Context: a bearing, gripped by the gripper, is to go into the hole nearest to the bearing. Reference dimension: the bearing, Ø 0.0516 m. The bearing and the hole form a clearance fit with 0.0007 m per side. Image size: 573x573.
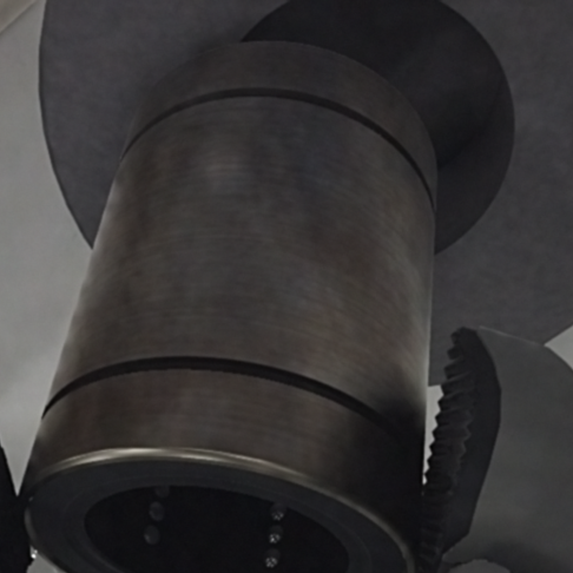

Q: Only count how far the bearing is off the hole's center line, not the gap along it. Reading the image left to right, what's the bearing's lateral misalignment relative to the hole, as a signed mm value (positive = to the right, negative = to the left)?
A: -12.1 mm
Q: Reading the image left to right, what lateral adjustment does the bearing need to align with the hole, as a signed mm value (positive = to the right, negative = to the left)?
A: +12.1 mm
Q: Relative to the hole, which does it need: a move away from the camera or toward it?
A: toward
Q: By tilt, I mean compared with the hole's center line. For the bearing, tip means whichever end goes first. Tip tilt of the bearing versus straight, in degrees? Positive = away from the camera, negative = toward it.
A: -15°
